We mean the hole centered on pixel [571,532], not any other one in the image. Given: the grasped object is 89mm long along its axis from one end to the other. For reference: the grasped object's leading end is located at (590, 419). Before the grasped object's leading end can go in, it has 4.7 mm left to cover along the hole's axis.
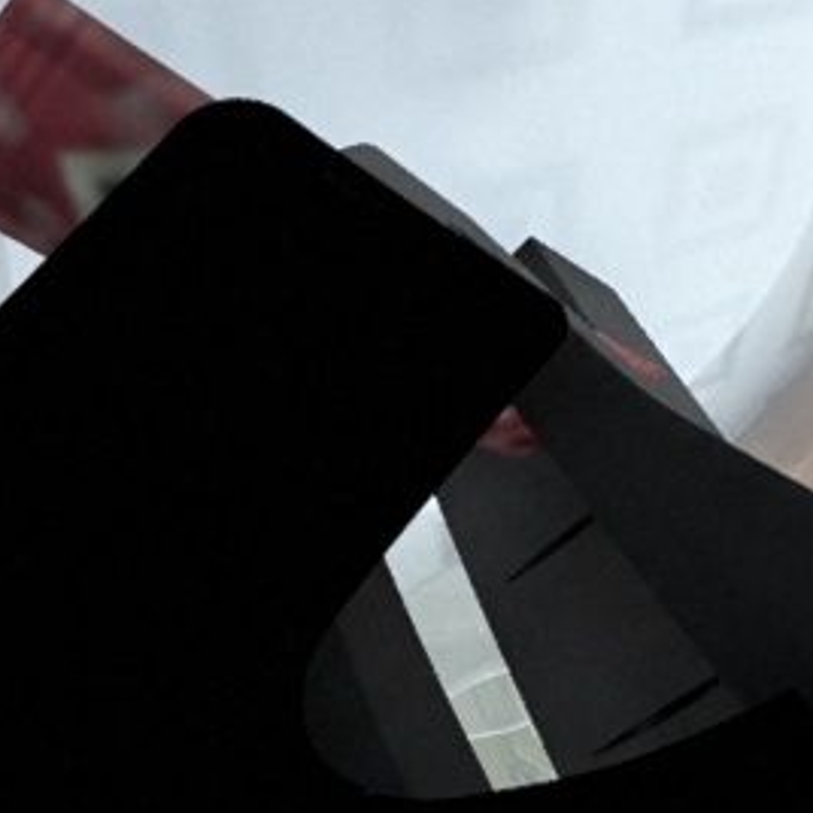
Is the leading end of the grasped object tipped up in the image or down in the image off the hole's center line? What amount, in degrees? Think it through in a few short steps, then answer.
Leading end at (590, 419)
50 mm back along its center line: (298, 285)
If it were straight, that would be at (300, 290)
The difference has a component of 4.7 px up in the image
At about 10.11 px/mm, that's 4.7 / 10.11 = 0.5 mm
Its tail end leans asin(0.5 / 50) = 1° that way, so its leading end points down in the image
Final answer: down, 1°
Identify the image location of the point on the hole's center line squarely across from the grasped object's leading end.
(552, 529)
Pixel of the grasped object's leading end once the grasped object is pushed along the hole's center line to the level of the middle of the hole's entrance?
(608, 426)
